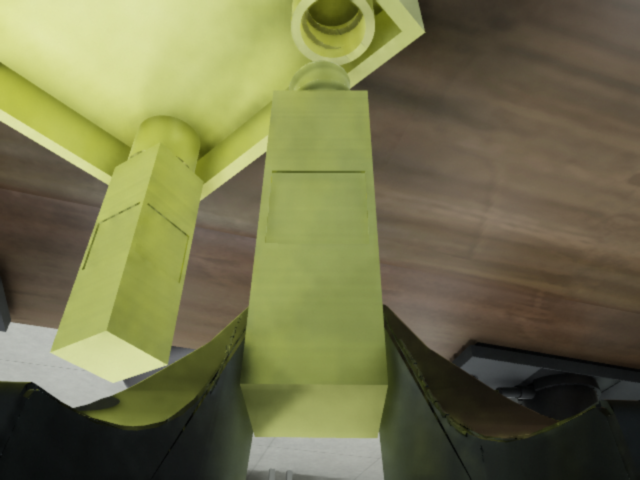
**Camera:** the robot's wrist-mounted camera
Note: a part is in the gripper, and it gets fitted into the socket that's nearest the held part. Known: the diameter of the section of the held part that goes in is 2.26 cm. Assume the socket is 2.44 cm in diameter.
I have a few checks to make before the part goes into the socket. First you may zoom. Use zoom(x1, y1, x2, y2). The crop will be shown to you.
zoom(170, 0, 470, 300)
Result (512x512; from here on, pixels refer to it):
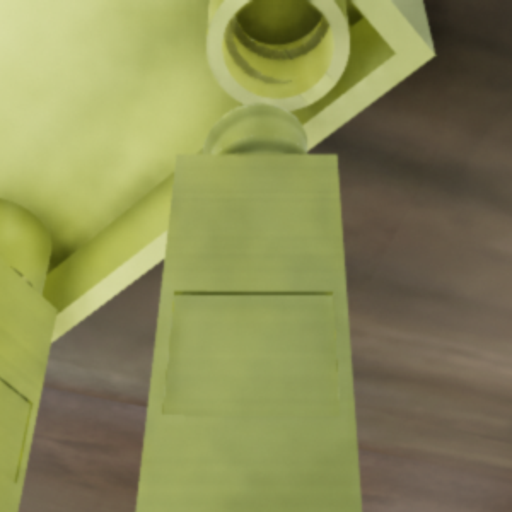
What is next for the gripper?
Shift the part 0.004 m right and 0.009 m towards the camera. Then slide it straight in.
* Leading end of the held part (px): (259, 142)
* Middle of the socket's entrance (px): (278, 48)
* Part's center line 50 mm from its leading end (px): (256, 305)
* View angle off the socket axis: 29 deg
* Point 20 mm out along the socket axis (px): (279, 98)
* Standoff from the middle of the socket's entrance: 0.022 m
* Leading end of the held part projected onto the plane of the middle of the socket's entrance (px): (259, 85)
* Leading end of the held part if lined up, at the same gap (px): (279, 104)
